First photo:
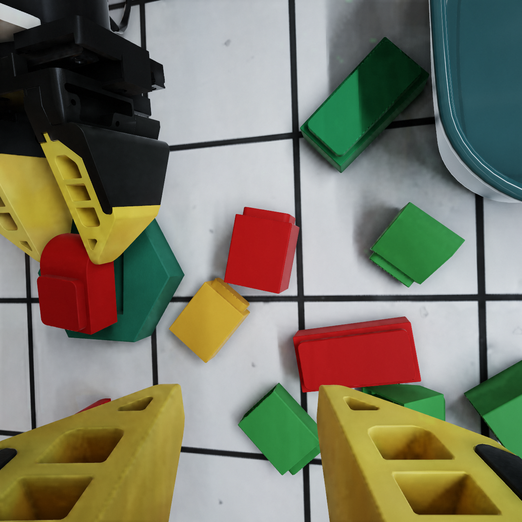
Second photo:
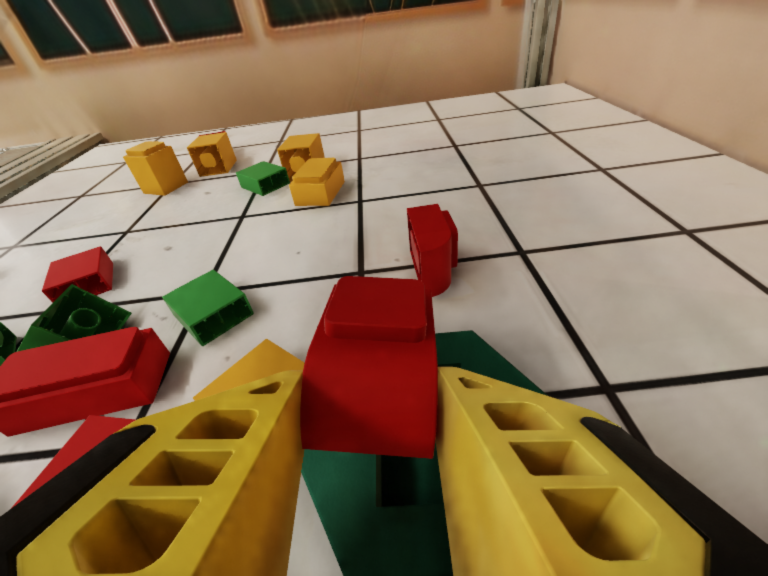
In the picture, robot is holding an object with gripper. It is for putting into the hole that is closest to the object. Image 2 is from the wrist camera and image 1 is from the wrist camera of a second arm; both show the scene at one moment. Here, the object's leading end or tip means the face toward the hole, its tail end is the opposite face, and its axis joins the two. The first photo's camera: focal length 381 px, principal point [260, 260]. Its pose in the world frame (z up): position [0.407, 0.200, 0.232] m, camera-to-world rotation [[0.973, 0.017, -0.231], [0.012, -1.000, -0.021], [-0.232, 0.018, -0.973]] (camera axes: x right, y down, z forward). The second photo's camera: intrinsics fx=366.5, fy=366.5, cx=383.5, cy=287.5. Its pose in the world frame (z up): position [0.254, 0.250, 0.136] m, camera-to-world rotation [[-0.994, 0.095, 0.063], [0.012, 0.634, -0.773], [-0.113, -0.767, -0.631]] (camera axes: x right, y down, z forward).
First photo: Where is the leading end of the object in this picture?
[92, 277]

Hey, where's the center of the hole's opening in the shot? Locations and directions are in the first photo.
[100, 274]

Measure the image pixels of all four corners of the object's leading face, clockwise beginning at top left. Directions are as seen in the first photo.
[67, 232], [112, 237], [117, 321], [74, 313]

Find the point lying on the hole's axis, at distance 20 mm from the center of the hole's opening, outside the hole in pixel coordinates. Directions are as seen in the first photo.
[78, 276]

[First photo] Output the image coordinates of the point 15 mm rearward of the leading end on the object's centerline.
[70, 284]

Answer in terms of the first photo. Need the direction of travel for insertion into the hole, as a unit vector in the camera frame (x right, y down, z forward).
[0.23, -0.02, 0.97]

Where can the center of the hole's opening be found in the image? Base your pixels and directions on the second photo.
[424, 424]

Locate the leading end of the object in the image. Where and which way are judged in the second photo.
[375, 382]

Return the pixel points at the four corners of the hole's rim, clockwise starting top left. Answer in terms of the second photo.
[376, 369], [461, 362], [491, 500], [375, 507]

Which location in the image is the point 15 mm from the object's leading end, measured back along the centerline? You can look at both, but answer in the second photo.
[375, 341]

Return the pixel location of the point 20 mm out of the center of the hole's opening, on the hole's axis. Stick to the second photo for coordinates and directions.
[421, 389]

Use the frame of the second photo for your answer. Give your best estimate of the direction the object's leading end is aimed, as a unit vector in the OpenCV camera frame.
[-0.02, 0.88, 0.48]

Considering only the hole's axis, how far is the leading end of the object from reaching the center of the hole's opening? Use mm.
25 mm

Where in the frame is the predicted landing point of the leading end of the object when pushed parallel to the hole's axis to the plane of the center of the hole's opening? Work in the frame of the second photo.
[384, 428]

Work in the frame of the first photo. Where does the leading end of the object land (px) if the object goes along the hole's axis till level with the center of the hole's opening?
[119, 274]

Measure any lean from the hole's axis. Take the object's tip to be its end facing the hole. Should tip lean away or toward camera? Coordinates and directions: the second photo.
away

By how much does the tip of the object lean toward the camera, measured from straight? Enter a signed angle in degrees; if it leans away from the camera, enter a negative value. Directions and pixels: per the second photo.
10°

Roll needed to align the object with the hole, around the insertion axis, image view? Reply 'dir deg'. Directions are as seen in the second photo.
ccw 4

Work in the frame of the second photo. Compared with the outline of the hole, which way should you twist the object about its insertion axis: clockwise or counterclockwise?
Twist it counterclockwise.

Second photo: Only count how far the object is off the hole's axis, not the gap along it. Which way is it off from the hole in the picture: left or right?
Left

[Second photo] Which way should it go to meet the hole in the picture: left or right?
Right

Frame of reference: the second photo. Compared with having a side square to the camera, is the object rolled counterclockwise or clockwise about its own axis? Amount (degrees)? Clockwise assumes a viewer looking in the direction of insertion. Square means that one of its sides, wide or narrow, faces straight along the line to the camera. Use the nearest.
5° clockwise

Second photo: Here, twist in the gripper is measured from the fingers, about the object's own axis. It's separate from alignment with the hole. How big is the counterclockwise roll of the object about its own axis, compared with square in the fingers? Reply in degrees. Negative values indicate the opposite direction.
-6

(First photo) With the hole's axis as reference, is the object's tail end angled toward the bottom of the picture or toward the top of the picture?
down

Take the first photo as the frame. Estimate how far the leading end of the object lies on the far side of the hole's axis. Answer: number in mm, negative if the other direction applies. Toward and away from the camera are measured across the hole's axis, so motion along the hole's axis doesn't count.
-13
